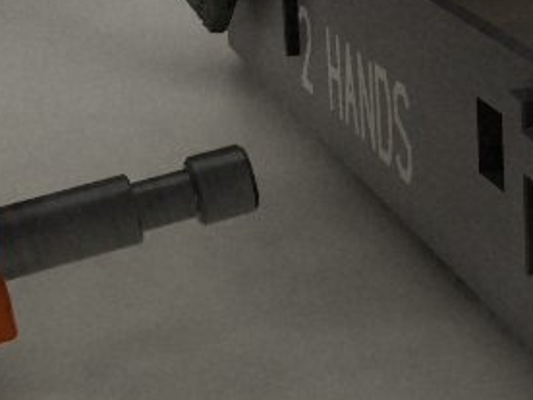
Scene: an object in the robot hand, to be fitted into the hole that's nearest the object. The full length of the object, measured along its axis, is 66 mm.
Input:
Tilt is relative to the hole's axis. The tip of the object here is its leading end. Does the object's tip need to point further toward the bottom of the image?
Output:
Yes

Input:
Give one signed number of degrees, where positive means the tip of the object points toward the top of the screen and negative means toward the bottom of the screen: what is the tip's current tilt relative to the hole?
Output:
7.6
